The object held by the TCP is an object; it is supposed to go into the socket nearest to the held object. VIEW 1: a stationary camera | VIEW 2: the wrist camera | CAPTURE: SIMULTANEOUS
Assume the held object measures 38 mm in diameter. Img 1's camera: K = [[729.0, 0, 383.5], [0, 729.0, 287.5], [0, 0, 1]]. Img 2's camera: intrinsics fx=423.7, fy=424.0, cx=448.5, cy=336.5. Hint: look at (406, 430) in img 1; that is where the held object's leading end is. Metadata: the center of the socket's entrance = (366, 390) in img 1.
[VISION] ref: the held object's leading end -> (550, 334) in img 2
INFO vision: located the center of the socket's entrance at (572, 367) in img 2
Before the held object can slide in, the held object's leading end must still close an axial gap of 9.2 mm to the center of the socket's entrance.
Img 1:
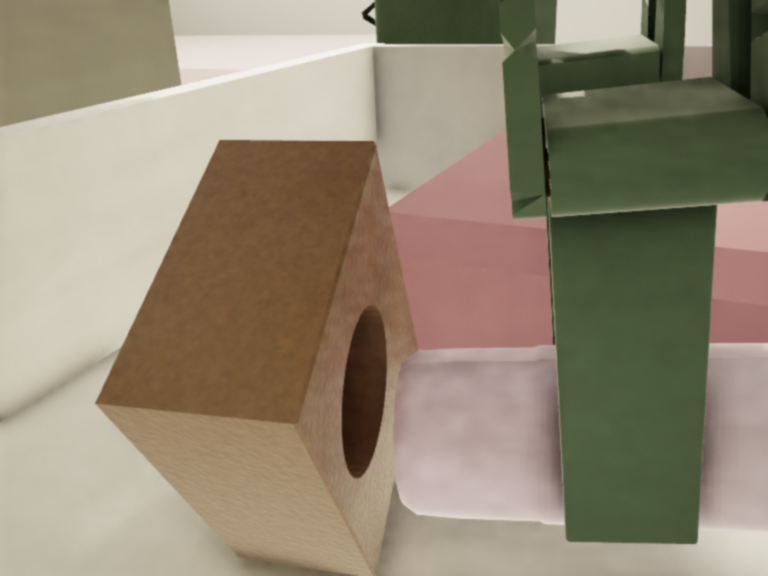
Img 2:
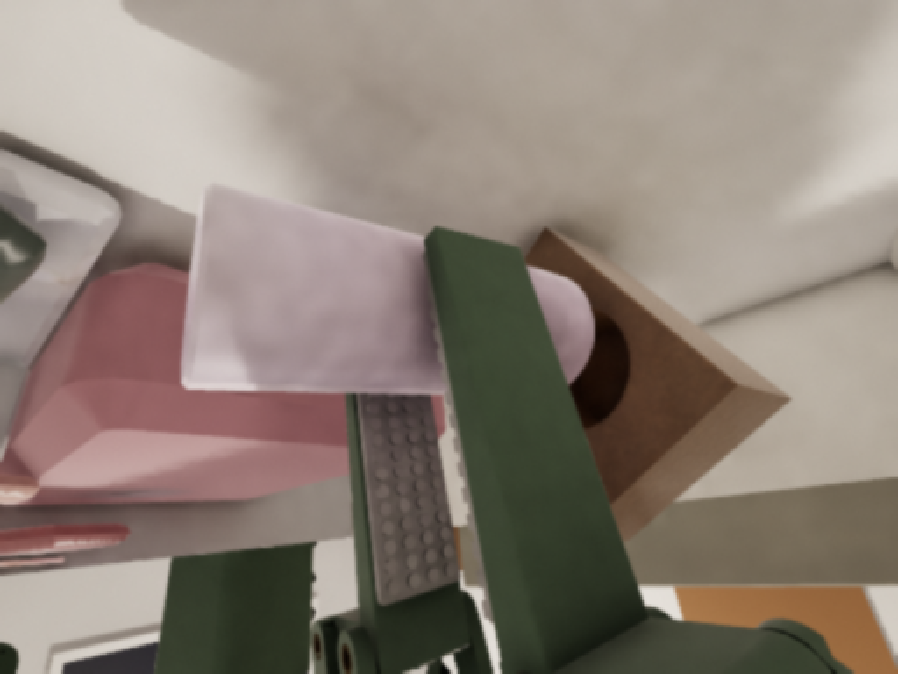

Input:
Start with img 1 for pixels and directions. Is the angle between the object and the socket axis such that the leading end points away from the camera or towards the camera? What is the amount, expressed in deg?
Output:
Towards, 1 deg
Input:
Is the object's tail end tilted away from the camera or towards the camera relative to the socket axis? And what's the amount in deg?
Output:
Away, 1 deg
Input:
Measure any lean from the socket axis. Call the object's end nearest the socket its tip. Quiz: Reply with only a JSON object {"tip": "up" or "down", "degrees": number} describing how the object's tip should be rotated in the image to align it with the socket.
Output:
{"tip": "up", "degrees": 5}
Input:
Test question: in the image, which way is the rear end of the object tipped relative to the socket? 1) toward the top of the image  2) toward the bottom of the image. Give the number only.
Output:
1
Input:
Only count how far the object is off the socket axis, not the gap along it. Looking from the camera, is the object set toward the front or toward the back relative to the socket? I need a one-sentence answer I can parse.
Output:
It is set toward the back.
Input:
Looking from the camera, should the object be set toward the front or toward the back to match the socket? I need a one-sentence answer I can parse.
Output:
It should be set toward the front.
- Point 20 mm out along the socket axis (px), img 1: (454, 398)
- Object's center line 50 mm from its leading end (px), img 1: (637, 433)
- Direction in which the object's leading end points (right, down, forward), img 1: [-0.98, 0.03, 0.20]
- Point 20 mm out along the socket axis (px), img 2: (528, 358)
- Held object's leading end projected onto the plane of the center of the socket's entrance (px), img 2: (569, 339)
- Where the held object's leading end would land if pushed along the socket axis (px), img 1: (367, 426)
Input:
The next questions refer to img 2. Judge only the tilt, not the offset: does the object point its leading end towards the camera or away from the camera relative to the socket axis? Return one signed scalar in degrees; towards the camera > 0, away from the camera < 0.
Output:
1
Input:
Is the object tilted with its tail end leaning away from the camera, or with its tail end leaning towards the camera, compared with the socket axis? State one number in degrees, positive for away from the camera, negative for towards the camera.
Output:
1
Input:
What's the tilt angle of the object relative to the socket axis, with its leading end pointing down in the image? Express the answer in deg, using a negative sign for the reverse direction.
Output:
-5
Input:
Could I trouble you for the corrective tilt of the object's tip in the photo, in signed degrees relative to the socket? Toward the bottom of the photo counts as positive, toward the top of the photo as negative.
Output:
+5°
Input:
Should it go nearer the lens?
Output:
Yes
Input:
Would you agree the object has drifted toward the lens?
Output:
No
